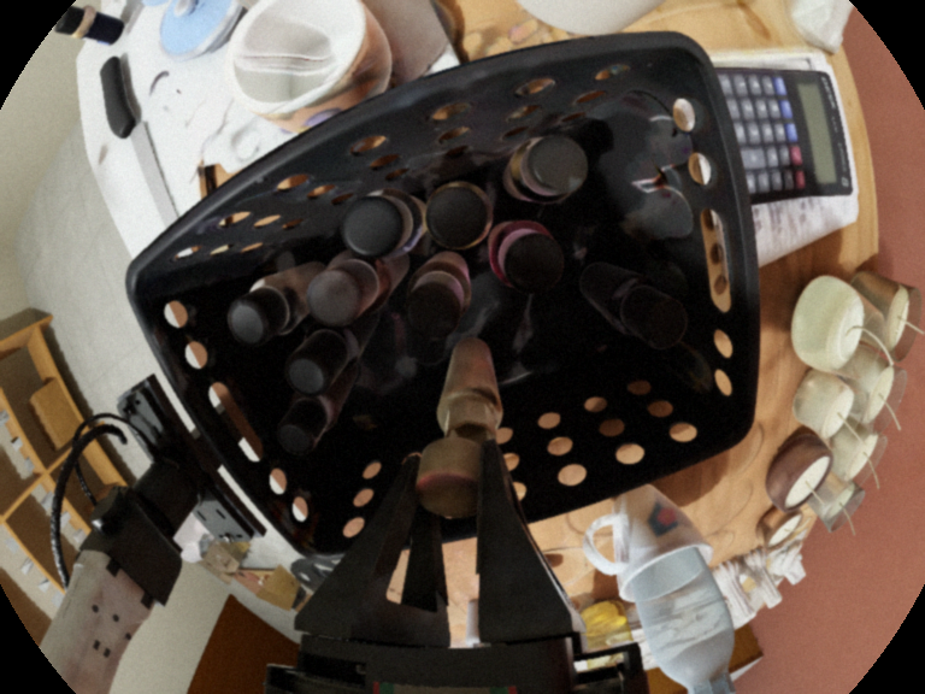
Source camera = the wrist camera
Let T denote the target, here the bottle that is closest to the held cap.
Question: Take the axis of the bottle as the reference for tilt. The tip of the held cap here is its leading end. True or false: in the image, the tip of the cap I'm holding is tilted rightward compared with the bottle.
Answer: True

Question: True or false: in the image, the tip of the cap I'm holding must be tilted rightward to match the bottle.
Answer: False

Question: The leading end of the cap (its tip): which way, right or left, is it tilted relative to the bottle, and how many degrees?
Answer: Right, 4°

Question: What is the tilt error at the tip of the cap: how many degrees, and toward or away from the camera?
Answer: 3° toward the camera

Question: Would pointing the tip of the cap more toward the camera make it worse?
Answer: Yes

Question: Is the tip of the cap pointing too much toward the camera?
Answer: Yes

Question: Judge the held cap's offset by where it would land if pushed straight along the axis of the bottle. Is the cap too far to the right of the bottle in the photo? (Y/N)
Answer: N

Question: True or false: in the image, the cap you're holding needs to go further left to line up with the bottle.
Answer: False
